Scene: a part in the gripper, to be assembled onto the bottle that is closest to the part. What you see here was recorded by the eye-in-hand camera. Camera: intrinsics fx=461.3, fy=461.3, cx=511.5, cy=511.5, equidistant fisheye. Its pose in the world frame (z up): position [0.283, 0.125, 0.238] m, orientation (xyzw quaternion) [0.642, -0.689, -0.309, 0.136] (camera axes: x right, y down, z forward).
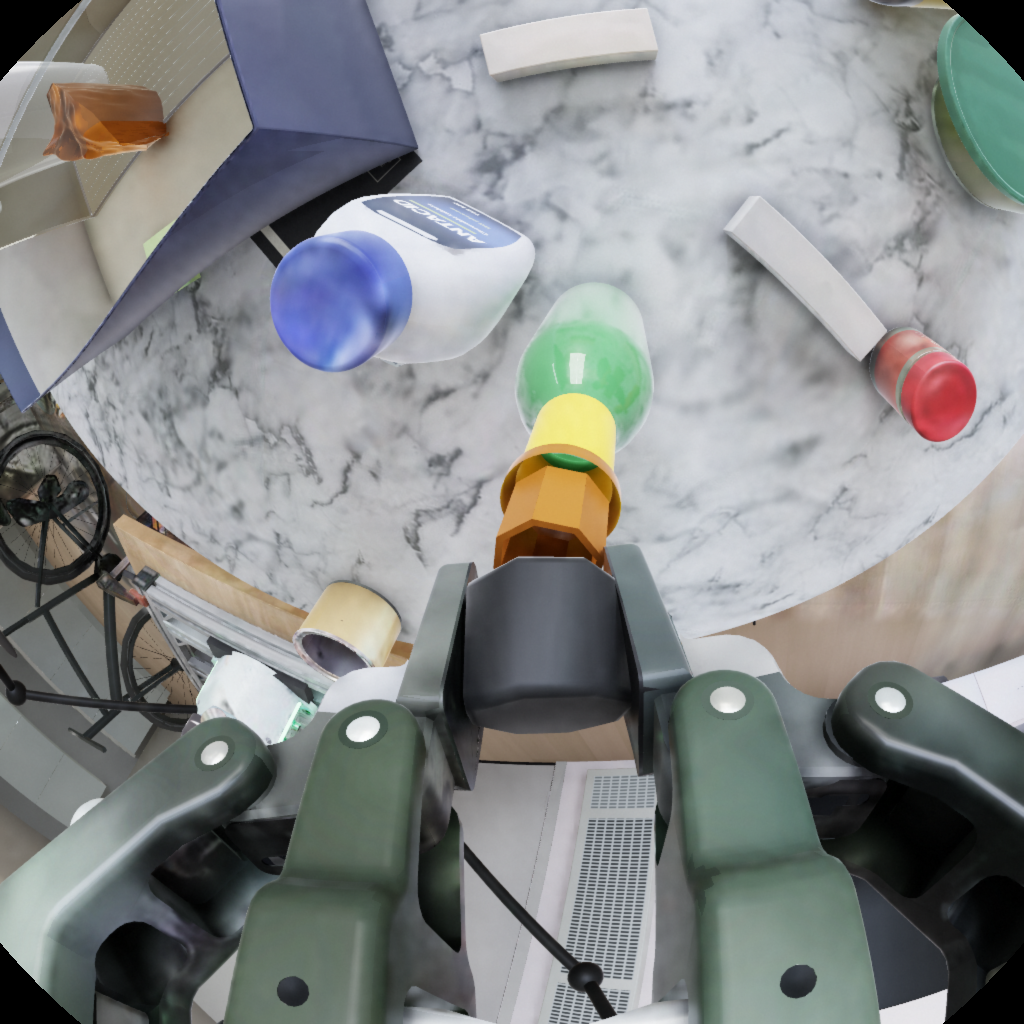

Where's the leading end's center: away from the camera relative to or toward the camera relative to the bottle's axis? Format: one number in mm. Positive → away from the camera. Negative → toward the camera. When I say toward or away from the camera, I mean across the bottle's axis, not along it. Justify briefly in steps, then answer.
Leading end at [543, 594], bottle at [546, 564]
Gap along the axis ≈ 10.3 mm
Pushed straight on, it lands at [552, 553]
Its miss has a component of 11.8 px toward the camera
Scale that way ≈ 3.85 px/mm
Offset = 11.8 / 3.85 = 3.1 mm
Final answer: -3.1
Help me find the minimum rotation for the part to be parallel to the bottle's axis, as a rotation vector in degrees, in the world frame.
[-11, 14, 0]
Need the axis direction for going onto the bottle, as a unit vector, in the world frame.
[0.00, 0.00, -1.00]
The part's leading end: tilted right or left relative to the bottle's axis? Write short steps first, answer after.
Leading end at [543, 594]
20 mm back along its center line: [549, 708]
If it were straight, that would be at [519, 695]
The difference has a component of 33.3 px right
At about 6.88 px/mm, that's 33.3 / 6.88 = 4.8 mm
Its rear end leans asin(4.8 / 20) = 14° that way, so its leading end points left
Final answer: left
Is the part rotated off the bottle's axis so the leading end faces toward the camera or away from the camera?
toward
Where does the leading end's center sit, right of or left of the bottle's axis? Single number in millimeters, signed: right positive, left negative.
0.5
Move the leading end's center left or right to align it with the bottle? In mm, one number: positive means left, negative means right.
0.5
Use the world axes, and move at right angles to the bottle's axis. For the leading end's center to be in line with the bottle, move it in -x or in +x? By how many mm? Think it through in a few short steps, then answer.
Move right ≈ -0.5 mm, along [-0.24, -0.97, 0.00]
Move away from the camera ≈ 3.1 mm, along [-0.97, 0.24, 0.00]
x: -0.5 × -0.24 + 3.1 × -0.97 = -2.9 mm
Final answer: 2.9 mm -x
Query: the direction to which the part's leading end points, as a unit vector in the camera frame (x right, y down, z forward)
[-0.02, -0.77, 0.64]
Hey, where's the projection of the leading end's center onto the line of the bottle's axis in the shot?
[537, 604]
